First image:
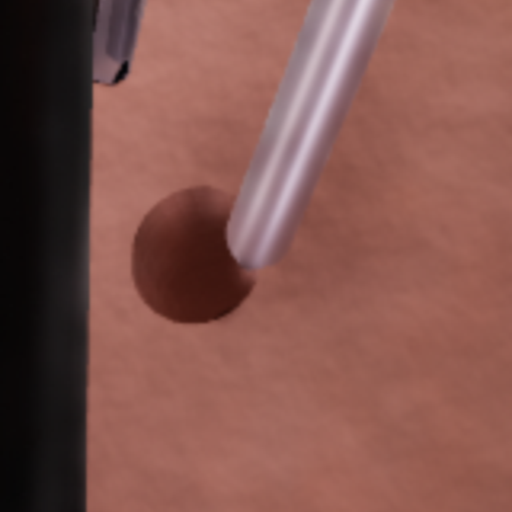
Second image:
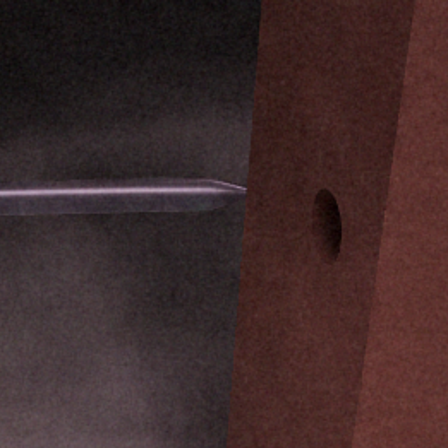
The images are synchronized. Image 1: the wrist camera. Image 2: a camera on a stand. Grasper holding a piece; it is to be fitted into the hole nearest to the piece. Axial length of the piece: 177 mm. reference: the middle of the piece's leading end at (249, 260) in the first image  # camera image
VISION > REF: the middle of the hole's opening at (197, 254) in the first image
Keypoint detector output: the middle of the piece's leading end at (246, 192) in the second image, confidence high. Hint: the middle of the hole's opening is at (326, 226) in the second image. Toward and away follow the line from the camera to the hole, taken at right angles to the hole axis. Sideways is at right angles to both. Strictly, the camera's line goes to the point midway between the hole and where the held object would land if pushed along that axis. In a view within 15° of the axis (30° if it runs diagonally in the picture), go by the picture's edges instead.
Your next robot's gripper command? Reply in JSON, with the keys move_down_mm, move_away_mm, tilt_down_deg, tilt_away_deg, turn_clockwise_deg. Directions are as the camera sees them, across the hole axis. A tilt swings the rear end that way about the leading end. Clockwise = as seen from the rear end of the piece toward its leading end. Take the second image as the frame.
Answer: {"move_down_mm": 5.5, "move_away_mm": -2.7, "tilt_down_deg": 5, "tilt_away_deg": -16, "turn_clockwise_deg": 0}

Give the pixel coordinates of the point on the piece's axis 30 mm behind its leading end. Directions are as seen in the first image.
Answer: (325, 62)

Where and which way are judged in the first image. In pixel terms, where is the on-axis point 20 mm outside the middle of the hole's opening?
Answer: (148, 154)

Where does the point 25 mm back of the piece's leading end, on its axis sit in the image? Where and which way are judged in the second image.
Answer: (48, 200)

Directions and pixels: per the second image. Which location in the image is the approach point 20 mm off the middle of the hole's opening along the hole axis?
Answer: (170, 245)

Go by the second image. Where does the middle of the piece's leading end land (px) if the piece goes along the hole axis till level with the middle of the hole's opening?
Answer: (314, 184)

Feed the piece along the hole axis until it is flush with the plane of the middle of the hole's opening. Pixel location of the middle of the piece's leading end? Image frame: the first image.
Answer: (267, 301)

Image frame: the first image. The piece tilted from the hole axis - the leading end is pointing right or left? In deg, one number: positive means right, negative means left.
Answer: -17

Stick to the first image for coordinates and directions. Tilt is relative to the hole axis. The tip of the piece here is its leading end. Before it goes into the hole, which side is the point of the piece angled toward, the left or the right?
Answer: It's angled toward the left.
